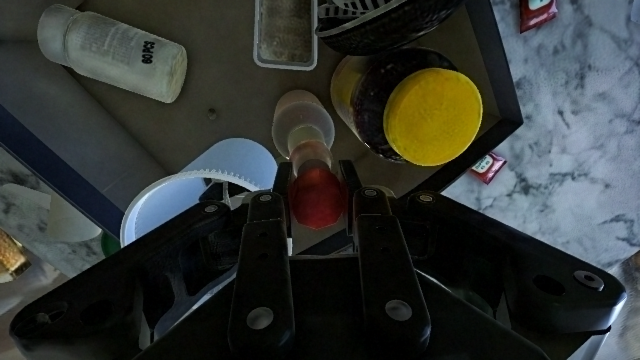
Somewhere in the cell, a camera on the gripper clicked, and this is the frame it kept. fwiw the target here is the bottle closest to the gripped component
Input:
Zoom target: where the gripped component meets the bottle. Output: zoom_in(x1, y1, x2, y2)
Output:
zoom_in(260, 130, 360, 230)
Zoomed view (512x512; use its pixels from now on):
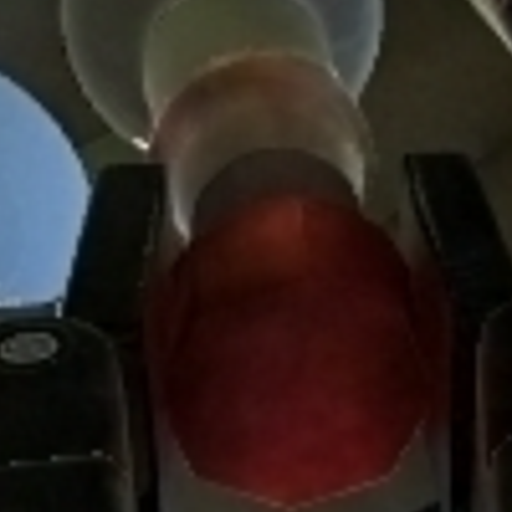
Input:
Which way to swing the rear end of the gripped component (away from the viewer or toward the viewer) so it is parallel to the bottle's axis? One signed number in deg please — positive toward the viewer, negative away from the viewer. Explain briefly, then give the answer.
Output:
Leading end at (289, 309)
10 mm back along its center line: (293, 369)
If it were straight, that would be at (300, 356)
The difference has a component of 11.2 px away from the viewer
At about 9.9 px/mm, that's 11.2 / 9.9 = 1.1 mm
Its rear end leans asin(1.1 / 10) = 6° that way, so its leading end points toward the viewer
Final answer: +6
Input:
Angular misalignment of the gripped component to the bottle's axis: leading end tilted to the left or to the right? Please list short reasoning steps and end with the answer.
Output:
Leading end at (289, 309)
10 mm back along its center line: (293, 369)
If it were straight, that would be at (300, 356)
The difference has a component of 9.0 px to the left
At about 11.15 px/mm, that's 9.0 / 11.15 = 0.8 mm
Its rear end leans asin(0.8 / 10) = 5° that way, so its leading end points to the right
Final answer: Right
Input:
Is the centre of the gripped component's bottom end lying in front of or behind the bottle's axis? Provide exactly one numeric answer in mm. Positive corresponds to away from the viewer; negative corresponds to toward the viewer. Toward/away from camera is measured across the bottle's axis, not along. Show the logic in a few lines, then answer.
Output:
Leading end at (289, 309), bottle at (278, 230)
Gap along the axis ≈ 14.1 mm
Pushed straight on, it lands at (275, 252)
Its miss has a component of 20.5 px away from the viewer
Scale that way ≈ 8.89 px/mm
Offset = 20.5 / 8.89 = 2.3 mm
Final answer: +2.3
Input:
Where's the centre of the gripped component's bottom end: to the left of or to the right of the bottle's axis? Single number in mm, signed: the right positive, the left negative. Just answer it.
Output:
-0.8
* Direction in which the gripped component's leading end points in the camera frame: [-0.05, -0.51, 0.86]
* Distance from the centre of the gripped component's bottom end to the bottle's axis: 2.4 mm
